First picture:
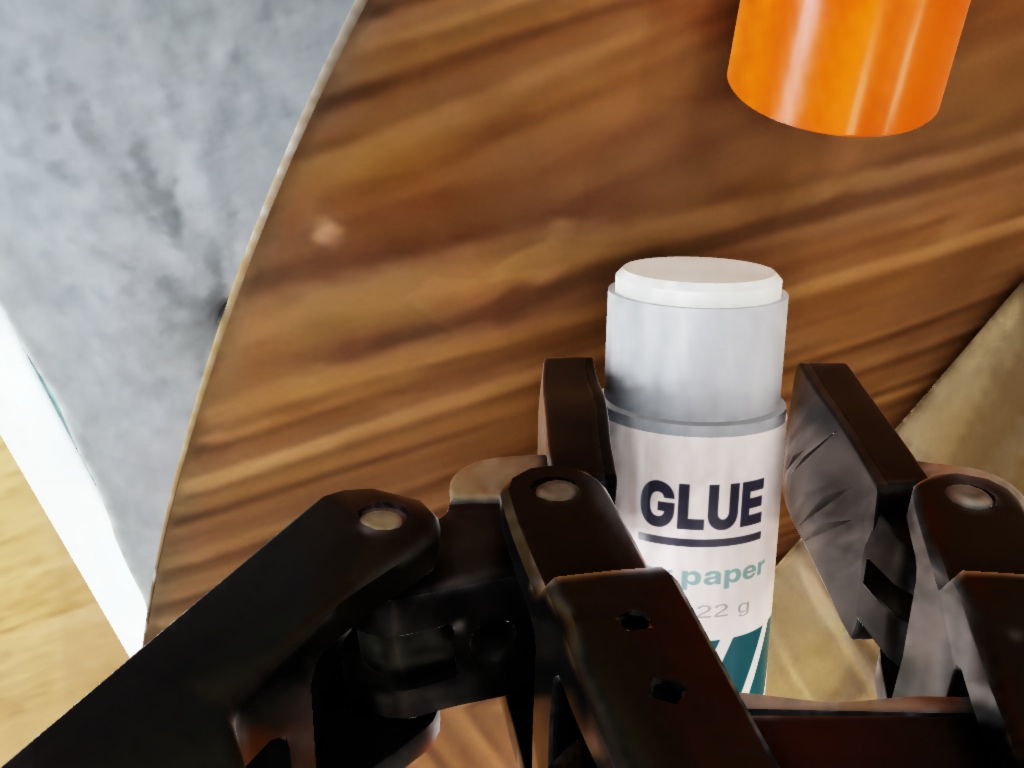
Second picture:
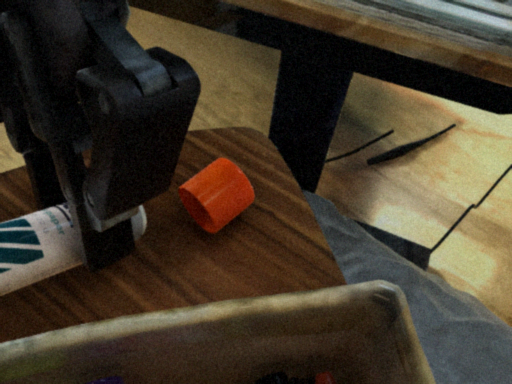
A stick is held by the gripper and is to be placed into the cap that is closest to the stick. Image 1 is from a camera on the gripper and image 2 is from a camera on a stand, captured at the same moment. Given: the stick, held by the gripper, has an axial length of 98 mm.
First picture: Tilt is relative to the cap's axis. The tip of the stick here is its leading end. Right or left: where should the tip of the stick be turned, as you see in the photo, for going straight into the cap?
right
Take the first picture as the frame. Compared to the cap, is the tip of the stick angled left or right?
Left.
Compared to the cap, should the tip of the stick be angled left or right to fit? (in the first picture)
Right.
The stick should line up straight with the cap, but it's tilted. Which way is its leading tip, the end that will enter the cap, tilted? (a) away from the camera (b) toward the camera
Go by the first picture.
a
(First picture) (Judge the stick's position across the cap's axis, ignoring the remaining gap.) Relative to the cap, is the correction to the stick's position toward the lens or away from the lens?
Away from the lens
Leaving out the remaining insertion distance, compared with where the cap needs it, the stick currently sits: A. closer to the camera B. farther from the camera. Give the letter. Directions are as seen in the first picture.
A
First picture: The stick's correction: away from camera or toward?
Away from the camera.
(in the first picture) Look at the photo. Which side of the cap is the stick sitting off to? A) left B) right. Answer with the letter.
A
